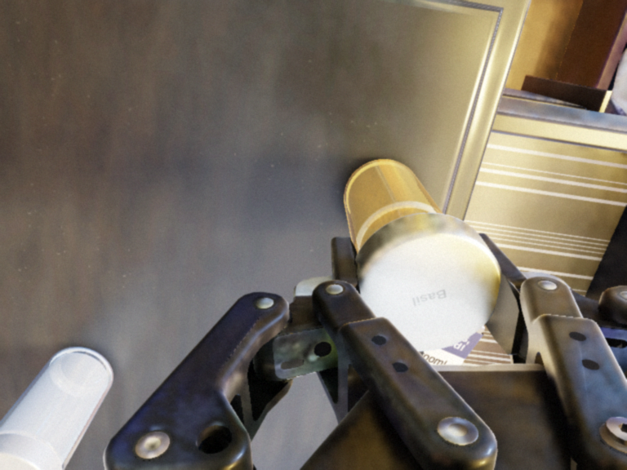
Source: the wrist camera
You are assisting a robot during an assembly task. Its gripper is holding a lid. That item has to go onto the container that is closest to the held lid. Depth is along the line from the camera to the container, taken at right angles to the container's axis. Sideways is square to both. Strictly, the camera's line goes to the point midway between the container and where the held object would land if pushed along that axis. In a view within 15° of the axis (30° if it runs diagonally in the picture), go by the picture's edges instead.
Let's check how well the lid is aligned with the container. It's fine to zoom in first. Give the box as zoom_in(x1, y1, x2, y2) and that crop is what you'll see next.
zoom_in(220, 60, 570, 410)
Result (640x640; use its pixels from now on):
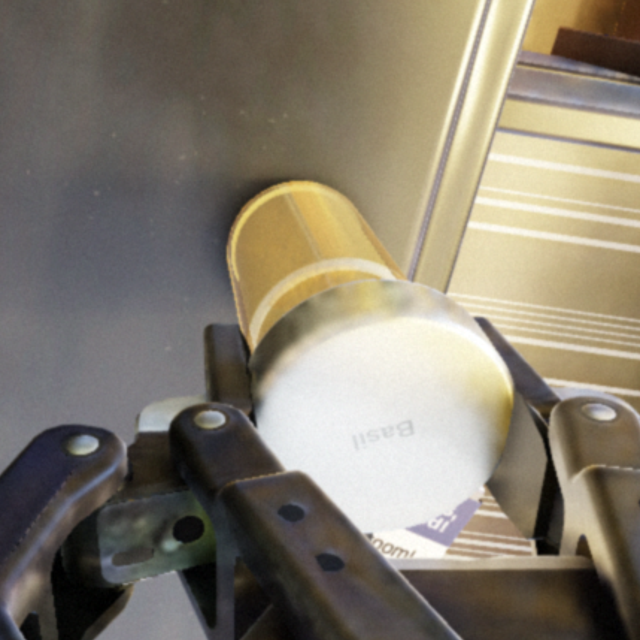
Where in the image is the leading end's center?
(365, 390)
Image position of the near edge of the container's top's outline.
(305, 272)
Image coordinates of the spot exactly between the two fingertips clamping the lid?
(341, 358)
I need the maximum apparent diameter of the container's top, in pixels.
181 px
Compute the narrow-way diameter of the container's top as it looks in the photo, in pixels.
157 px
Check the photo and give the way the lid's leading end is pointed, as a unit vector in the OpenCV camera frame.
[-0.01, -0.48, 0.88]
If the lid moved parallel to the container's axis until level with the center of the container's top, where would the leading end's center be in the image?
(322, 294)
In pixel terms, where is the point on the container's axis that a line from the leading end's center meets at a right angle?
(385, 454)
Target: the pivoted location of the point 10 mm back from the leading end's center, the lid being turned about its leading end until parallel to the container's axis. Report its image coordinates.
(378, 419)
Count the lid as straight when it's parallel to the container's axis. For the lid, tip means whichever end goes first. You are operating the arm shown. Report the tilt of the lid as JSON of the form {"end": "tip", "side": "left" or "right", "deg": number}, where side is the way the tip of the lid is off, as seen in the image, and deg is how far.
{"end": "tip", "side": "right", "deg": 2}
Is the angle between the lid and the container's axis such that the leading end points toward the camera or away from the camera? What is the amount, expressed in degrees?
toward, 4 degrees
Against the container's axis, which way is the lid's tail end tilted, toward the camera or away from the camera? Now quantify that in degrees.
away, 4 degrees
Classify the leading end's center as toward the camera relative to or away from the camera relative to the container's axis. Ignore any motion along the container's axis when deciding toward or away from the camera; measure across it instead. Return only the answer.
toward
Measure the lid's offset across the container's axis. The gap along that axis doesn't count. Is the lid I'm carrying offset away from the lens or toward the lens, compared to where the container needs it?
It's offset toward the lens.
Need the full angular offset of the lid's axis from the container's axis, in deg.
5 degrees
